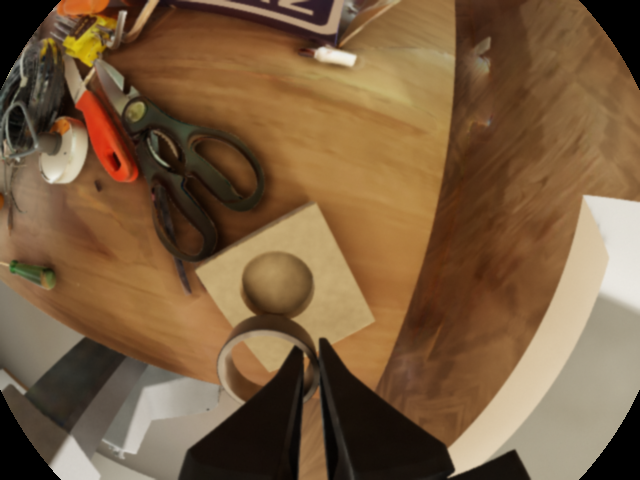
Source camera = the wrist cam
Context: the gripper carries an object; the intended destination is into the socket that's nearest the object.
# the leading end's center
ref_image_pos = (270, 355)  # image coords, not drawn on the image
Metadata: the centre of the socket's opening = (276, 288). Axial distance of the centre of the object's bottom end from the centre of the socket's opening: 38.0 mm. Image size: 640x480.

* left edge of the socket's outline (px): (239, 284)
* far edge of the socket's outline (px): (274, 321)
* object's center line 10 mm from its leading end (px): (269, 366)
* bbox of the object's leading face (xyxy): [225, 313, 316, 391]
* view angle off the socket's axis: 22.2°
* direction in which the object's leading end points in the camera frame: [-0.13, -0.04, 0.99]
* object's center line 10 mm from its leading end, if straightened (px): (269, 369)
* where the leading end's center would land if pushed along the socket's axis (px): (272, 318)

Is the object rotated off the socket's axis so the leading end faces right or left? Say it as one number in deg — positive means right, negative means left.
+1.7

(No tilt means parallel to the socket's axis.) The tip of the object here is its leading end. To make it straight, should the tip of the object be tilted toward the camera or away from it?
The tip should be tilted 8.5° toward the camera.

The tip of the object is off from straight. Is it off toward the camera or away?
away

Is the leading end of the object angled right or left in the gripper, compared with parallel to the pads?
left

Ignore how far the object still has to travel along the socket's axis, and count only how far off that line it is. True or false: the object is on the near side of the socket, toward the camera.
False

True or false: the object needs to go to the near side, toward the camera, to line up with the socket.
True
